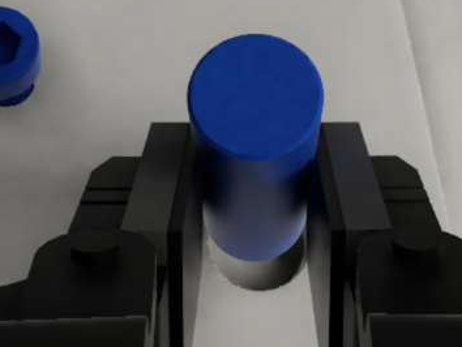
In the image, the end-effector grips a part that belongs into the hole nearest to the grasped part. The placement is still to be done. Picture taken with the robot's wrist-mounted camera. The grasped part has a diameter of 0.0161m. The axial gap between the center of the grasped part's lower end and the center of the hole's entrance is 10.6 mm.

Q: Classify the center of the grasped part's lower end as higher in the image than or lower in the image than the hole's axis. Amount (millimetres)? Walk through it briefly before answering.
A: Leading end at (255, 211), hole at (259, 236)
Gap along the axis ≈ 10.6 mm
Pushed straight in, it lands at (247, 223)
Its miss has a component of 13.5 px up in the image
Scale that way ≈ 6.09 px/mm
Offset = 13.5 / 6.09 = 2.2 mm
Final answer: higher, 2.2 mm

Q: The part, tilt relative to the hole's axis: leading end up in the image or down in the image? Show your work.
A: Leading end at (255, 211)
30 mm back along its center line: (255, 148)
If it were straight, that would be at (281, 168)
The difference has a component of 20.2 px up in the image
At about 7.42 px/mm, that's 20.2 / 7.42 = 2.7 mm
Its back end leans asin(2.7 / 30) = 5° that way, so its leading end points down in the image
Final answer: down
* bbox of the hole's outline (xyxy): [207, 185, 311, 290]
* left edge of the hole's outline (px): (207, 235)
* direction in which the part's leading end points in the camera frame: [-0.04, 0.44, 0.90]
